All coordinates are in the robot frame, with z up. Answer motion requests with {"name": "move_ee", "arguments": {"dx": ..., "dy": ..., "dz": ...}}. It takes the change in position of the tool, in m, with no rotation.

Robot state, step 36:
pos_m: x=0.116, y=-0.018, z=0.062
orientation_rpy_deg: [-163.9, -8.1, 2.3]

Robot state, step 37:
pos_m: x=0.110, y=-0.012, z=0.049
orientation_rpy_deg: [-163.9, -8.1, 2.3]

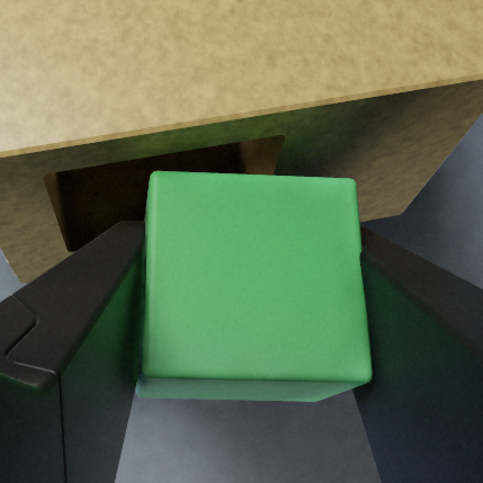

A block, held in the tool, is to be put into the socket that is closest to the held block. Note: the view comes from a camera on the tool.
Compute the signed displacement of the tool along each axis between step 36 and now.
x=-0.006, y=0.006, z=-0.013
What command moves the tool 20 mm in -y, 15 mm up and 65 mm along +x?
{"name": "move_ee", "arguments": {"dx": 0.065, "dy": -0.020, "dz": 0.015}}
